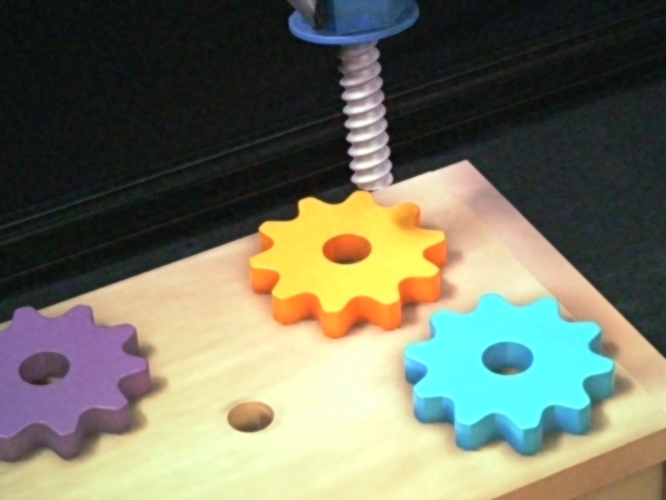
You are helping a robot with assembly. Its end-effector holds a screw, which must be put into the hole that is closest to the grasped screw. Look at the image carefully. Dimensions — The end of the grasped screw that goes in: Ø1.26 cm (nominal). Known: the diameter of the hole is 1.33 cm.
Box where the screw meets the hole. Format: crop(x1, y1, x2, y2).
crop(230, 0, 540, 310)
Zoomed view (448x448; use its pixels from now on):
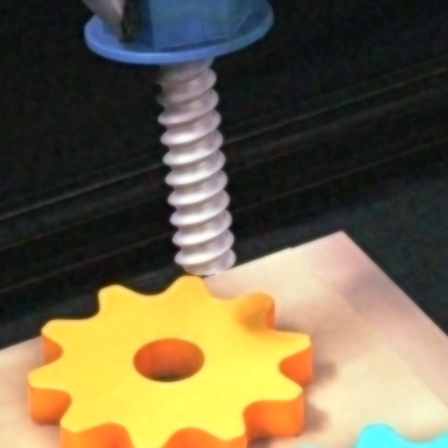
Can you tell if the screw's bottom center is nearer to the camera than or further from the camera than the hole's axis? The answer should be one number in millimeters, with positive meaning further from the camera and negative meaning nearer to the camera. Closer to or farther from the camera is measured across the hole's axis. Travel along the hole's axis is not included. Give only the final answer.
5.9
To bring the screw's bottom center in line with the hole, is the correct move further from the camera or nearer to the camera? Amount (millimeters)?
Nearer, 5.9 mm
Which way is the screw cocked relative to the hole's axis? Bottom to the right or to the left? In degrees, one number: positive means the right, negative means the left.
3
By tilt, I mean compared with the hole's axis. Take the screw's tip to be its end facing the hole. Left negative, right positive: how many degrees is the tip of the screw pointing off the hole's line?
3°
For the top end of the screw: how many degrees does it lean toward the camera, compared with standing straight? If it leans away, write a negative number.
-12°
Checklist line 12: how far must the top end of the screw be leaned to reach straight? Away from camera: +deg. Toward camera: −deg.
-12°
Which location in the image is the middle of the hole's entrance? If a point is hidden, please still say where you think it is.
(168, 359)
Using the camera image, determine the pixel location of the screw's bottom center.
(207, 263)
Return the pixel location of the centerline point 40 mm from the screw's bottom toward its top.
(185, 63)
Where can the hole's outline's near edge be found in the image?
(170, 381)
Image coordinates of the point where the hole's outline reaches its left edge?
(133, 361)
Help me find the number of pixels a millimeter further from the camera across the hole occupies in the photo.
3.3
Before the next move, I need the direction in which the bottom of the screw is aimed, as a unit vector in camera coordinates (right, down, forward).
[0.11, 0.89, 0.43]
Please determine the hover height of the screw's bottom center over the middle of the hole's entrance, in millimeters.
17.4 mm
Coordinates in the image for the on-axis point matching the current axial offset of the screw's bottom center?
(164, 285)
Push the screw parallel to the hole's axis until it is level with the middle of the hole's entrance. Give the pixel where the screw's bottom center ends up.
(211, 337)
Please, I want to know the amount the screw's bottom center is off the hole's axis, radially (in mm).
10.2 mm
